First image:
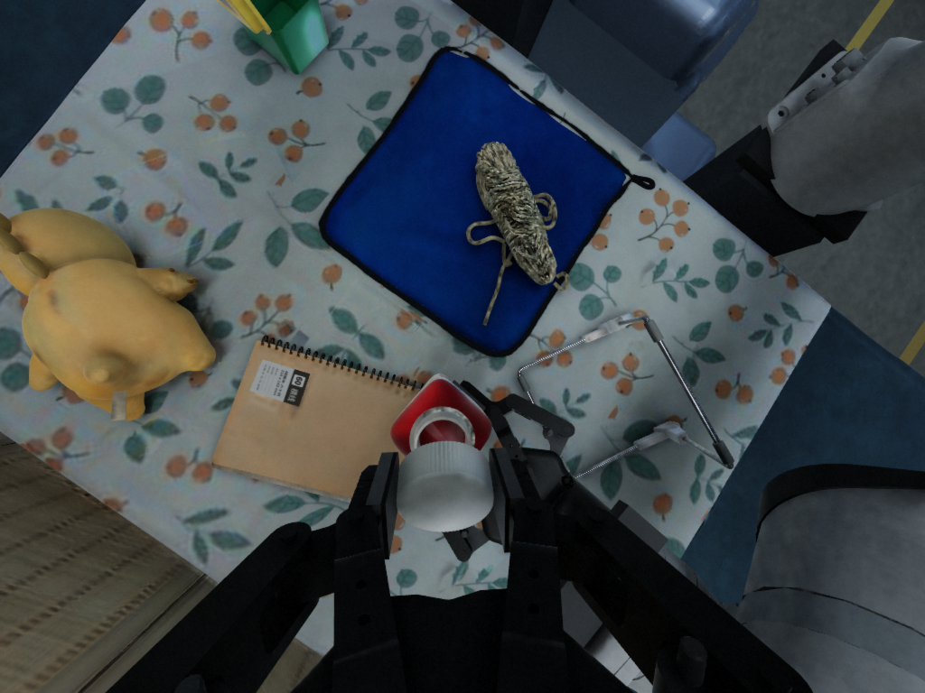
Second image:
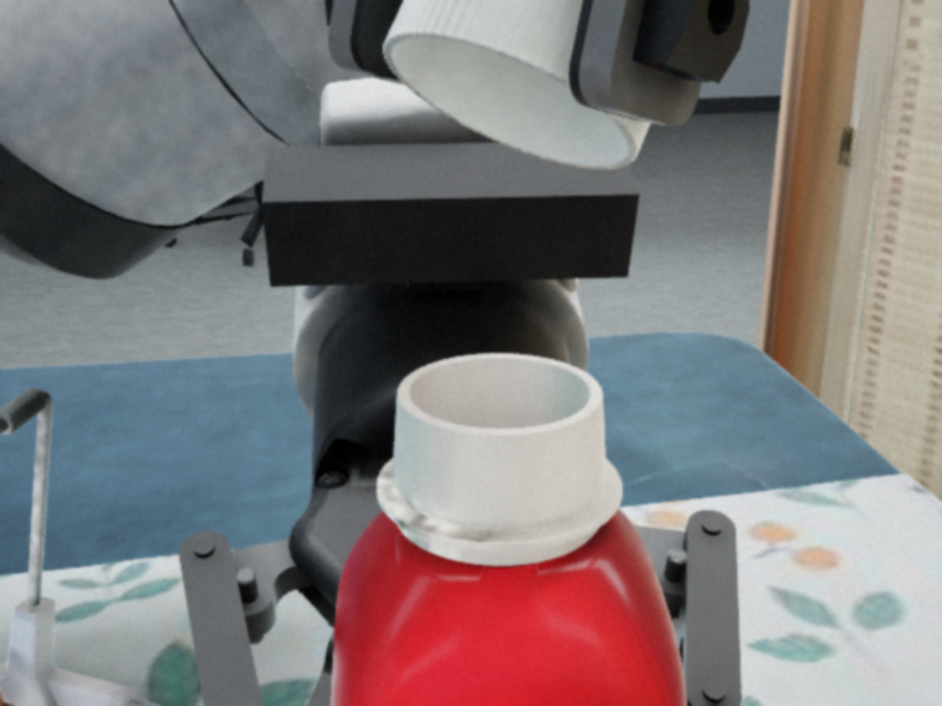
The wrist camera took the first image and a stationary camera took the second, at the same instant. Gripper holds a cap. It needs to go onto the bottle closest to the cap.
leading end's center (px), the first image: (444,472)
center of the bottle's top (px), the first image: (442,445)
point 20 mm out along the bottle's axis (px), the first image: (443,454)
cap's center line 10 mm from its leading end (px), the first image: (445,491)
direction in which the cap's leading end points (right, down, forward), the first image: [-0.06, -0.54, 0.84]
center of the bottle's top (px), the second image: (499,389)
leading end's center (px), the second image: (508,106)
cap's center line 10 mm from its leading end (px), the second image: (534,46)
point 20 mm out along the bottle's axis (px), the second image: (500,269)
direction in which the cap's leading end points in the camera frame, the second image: [-0.39, 0.91, -0.10]
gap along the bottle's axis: 45 mm
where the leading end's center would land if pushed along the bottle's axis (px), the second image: (506,386)
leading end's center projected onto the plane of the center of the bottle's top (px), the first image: (442,448)

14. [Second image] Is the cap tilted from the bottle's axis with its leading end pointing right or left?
left

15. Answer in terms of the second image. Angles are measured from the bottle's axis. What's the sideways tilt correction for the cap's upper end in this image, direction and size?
Left, 22°

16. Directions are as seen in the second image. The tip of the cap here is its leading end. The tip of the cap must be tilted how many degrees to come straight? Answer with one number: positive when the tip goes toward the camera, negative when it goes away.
-28°

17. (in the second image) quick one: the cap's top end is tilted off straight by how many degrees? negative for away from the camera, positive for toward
-28°

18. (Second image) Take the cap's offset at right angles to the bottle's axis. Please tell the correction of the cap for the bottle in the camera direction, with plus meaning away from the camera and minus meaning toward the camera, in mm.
-1 mm

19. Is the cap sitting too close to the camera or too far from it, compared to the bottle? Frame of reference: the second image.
Too far

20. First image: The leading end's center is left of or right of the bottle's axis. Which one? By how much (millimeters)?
0 mm

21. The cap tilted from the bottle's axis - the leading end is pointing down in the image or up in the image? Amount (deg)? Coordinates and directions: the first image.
35° up

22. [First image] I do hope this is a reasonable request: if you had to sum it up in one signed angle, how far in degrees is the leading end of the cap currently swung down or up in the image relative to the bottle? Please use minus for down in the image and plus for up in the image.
+35°
